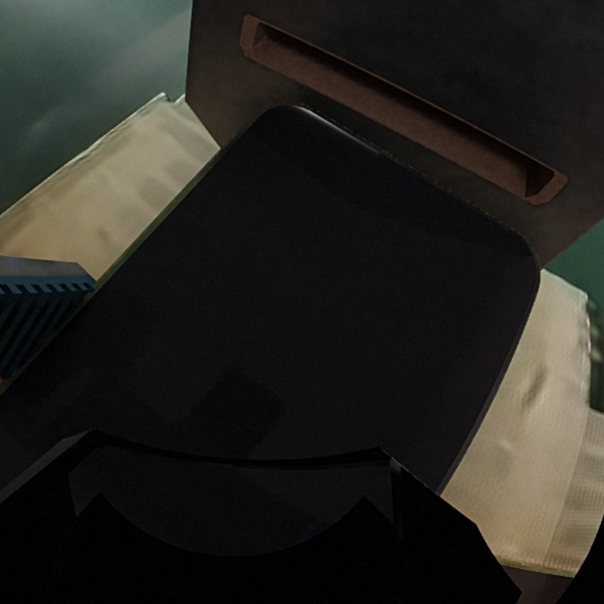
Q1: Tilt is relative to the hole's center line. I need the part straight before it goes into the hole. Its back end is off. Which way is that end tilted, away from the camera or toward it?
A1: Away from the camera.
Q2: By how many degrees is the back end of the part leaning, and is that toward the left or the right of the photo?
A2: 7°, toward the left.
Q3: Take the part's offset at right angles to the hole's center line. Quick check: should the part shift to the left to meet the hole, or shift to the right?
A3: It should shift to the left.
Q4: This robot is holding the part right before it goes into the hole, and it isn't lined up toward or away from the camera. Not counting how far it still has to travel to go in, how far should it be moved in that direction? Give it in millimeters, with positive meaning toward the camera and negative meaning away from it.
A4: +13.0 mm
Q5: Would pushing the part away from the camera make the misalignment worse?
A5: Yes
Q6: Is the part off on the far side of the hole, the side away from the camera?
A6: Yes
